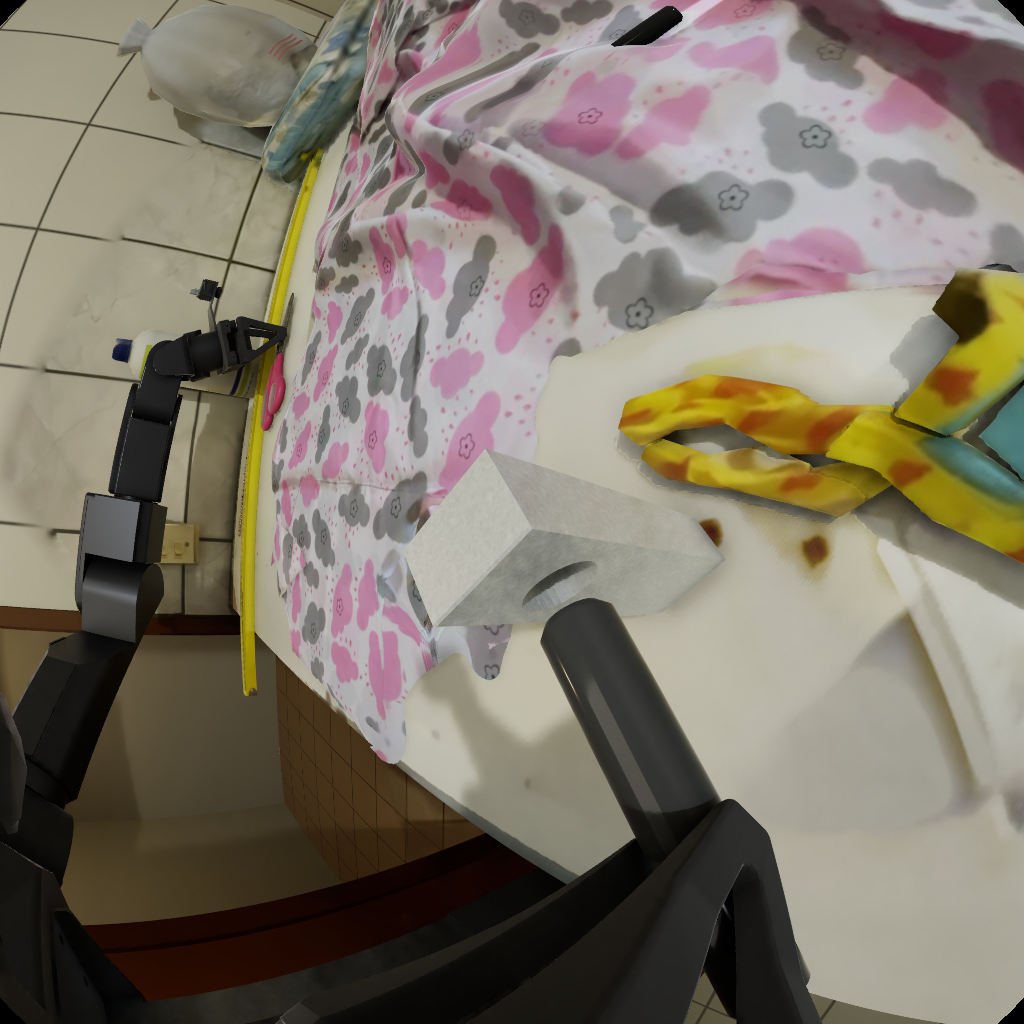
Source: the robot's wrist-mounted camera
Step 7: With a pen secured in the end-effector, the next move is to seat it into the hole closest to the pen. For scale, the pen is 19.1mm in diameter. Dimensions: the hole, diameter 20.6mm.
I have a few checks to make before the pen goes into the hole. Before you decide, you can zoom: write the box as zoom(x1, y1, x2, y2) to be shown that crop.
zoom(390, 460, 820, 890)
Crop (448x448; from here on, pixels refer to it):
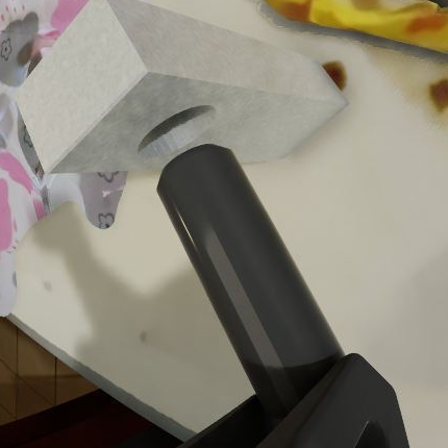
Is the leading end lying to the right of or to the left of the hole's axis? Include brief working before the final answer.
Leading end at [189, 161], hole at [177, 132]
Gap along the axis ≈ 7.6 mm
Pushed straight in, it lands at [174, 134]
Its miss has a component of 3.8 px left
Scale that way ≈ 4.34 px/mm
Offset = 3.8 / 4.34 = 0.9 mm
Answer: Left
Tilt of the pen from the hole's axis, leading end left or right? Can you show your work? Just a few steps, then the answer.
Leading end at [189, 161]
50 mm back along its center line: [295, 363]
If it were straight, that would be at [301, 358]
The difference has a component of 8.0 px left
At about 5.04 px/mm, that's 8.0 / 5.04 = 1.6 mm
Its tail end leans asin(1.6 / 50) = 2° that way, so its leading end points right
Answer: Right
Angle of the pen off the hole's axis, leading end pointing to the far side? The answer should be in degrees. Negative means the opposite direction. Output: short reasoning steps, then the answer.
If it were straight, the pen would be seen about 72° from end-on
It's seen about 70° from end-on
Its tail end leans 72 - 70 = 2° to the near side, so its leading end points to the far side
Answer: 2
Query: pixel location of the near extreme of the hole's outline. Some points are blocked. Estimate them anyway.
[169, 117]
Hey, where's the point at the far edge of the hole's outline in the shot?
[184, 145]
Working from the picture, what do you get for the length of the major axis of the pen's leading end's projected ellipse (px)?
73
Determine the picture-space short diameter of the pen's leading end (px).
25
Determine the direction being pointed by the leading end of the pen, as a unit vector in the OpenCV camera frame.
[-0.38, -0.73, 0.56]
